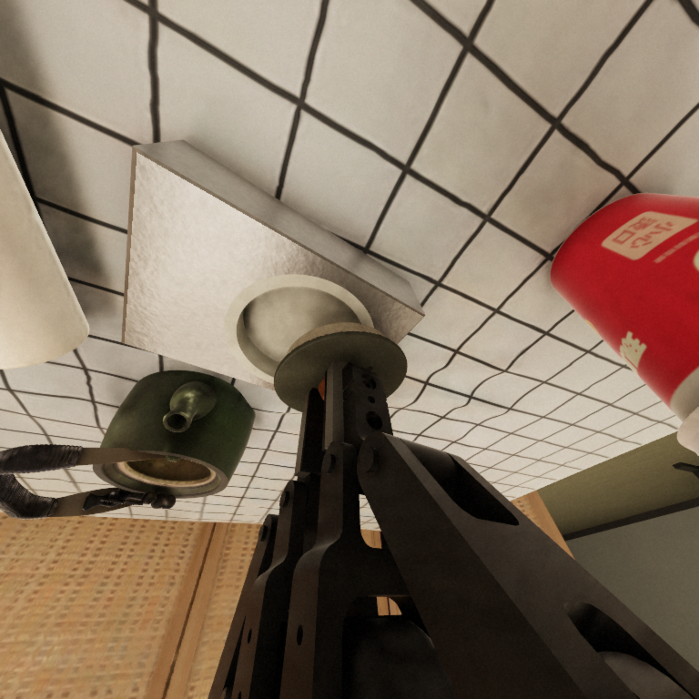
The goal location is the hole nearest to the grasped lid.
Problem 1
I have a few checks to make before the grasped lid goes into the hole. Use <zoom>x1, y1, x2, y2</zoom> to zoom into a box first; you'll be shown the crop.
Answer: <zoom>170, 200, 500, 530</zoom>
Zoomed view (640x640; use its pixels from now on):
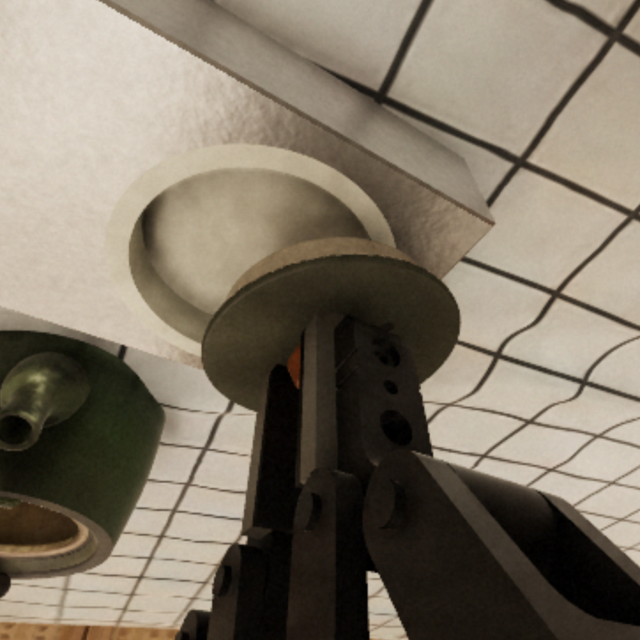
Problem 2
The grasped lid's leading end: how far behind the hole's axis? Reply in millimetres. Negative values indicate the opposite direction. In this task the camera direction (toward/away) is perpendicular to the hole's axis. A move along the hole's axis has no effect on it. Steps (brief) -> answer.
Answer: Leading end at (328, 313), hole at (256, 277)
Gap along the axis ≈ 8.5 mm
Pushed straight in, it lands at (327, 290)
Its miss has a component of 10.0 px away from the viewer
Scale that way ≈ 2.88 px/mm
Offset = 10.0 / 2.88 = 3.5 mm
Answer: 3.5
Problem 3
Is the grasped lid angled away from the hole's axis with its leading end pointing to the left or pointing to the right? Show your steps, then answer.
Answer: Leading end at (328, 313)
10 mm back along its center line: (334, 345)
If it were straight, that would be at (329, 343)
The difference has a component of 5.2 px to the right
At about 4.2 px/mm, that's 5.2 / 4.2 = 1.2 mm
Its back end leans asin(1.2 / 10) = 7° that way, so its leading end points to the left
Answer: Left
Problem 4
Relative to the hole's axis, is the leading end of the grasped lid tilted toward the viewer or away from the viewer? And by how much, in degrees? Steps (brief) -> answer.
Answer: Leading end at (328, 313)
10 mm back along its center line: (334, 345)
If it were straight, that would be at (329, 343)
The difference has a component of 2.1 px away from the viewer
At about 2.83 px/mm, that's 2.1 / 2.83 = 0.7 mm
Its back end leans asin(0.7 / 10) = 4° that way, so its leading end points toward the viewer
Answer: 4° toward
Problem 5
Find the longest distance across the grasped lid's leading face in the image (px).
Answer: 209
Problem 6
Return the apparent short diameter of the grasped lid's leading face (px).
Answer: 134
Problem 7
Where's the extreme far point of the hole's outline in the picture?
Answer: (258, 356)
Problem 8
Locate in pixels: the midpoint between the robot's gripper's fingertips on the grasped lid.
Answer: (330, 381)
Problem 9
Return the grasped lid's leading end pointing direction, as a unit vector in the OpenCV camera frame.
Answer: [-0.17, -0.72, 0.67]
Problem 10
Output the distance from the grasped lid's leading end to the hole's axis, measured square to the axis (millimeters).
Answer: 18.8
